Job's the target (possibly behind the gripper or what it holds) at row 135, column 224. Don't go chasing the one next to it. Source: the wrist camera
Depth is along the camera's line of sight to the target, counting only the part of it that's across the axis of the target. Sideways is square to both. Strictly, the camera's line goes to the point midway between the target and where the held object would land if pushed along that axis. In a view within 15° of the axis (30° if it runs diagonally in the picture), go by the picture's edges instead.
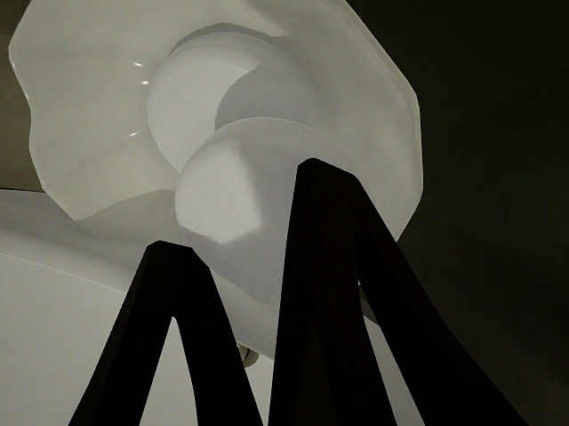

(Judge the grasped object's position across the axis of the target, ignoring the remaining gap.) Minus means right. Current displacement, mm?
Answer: -18.9 mm
